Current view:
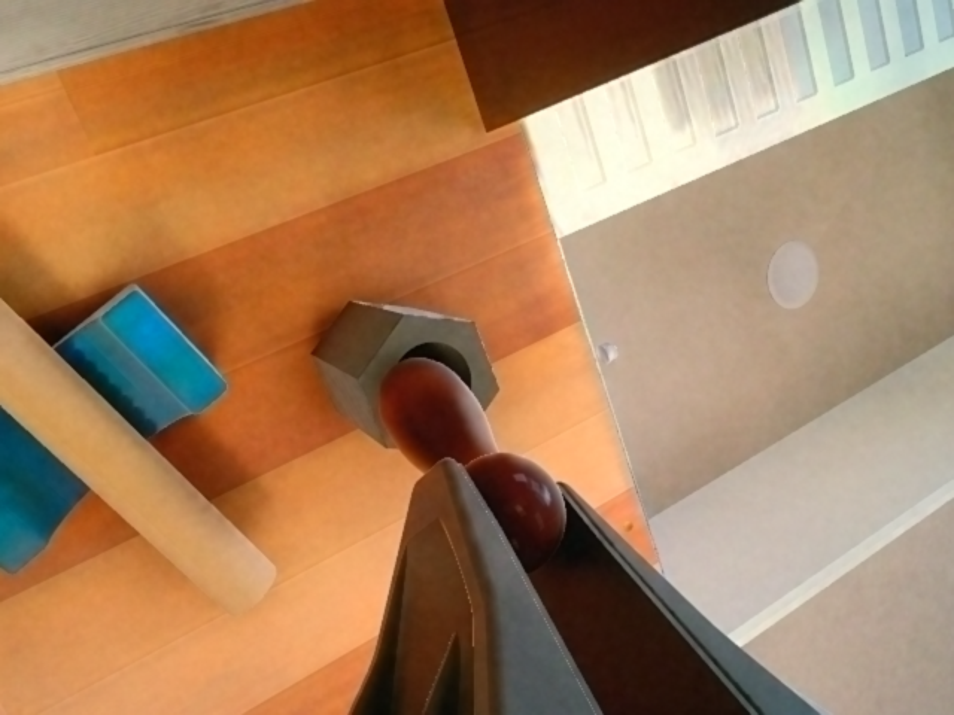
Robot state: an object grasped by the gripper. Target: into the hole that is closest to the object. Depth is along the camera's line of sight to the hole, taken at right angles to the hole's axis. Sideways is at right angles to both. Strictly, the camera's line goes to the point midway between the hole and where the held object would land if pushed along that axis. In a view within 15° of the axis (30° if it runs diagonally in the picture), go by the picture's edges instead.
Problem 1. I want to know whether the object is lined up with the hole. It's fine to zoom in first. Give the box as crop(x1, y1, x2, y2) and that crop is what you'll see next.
crop(240, 220, 630, 610)
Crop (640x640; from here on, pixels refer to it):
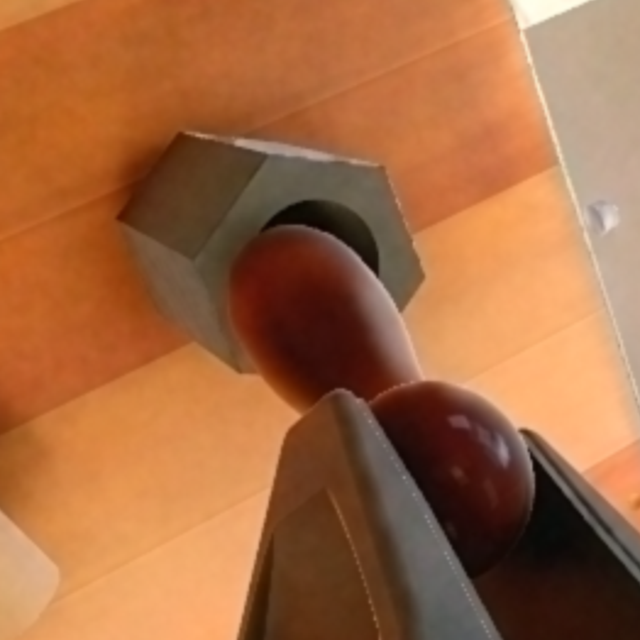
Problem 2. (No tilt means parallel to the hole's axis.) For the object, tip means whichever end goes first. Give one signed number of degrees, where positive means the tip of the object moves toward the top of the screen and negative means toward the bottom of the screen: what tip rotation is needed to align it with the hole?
-9
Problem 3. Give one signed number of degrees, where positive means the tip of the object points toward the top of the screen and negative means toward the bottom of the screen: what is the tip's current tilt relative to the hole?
9
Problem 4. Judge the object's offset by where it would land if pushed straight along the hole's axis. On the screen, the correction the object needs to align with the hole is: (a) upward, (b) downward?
(a) upward
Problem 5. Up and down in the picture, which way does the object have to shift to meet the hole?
Up
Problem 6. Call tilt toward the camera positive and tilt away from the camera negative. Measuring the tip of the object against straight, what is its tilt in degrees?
-4°
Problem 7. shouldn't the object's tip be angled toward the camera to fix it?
yes
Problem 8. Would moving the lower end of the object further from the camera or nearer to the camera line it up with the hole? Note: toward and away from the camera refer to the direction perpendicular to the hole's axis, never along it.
further
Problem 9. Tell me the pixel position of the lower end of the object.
(287, 283)
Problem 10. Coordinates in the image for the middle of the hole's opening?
(314, 269)
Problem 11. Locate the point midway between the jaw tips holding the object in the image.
(406, 426)
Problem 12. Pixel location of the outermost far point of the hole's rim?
(372, 296)
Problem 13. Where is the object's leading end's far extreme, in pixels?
(341, 309)
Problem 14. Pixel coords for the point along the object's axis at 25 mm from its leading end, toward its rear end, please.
(331, 344)
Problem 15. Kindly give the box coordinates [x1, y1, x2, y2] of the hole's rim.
[247, 199, 379, 339]
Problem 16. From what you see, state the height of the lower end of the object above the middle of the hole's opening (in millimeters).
3.8 mm
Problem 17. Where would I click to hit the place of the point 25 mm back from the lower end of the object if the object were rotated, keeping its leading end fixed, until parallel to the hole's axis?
(359, 319)
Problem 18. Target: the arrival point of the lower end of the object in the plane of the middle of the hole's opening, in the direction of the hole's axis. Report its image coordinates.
(277, 279)
